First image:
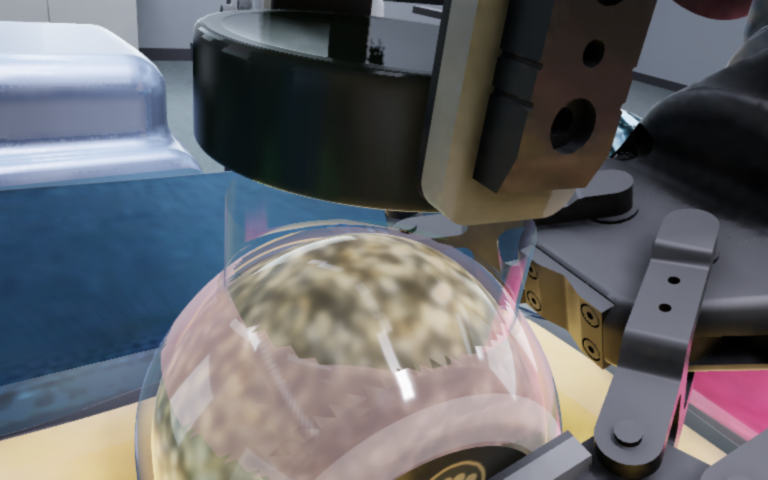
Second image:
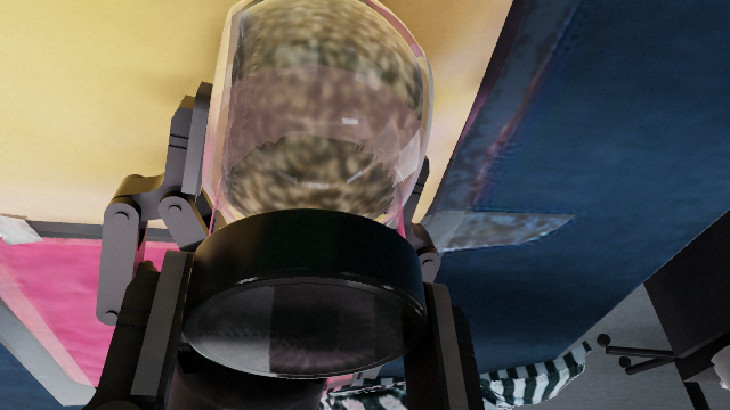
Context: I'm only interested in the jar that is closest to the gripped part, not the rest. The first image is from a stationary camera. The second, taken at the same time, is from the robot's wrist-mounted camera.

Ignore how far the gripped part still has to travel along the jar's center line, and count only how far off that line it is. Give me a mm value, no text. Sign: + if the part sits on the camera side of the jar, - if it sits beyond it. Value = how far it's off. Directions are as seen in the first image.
1.9

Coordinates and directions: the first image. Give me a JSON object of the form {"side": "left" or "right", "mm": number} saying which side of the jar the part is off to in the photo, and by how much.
{"side": "left", "mm": 2.7}

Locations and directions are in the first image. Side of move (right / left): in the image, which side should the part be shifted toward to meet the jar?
Right

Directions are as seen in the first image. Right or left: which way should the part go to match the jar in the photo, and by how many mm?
Right, 2.7 mm
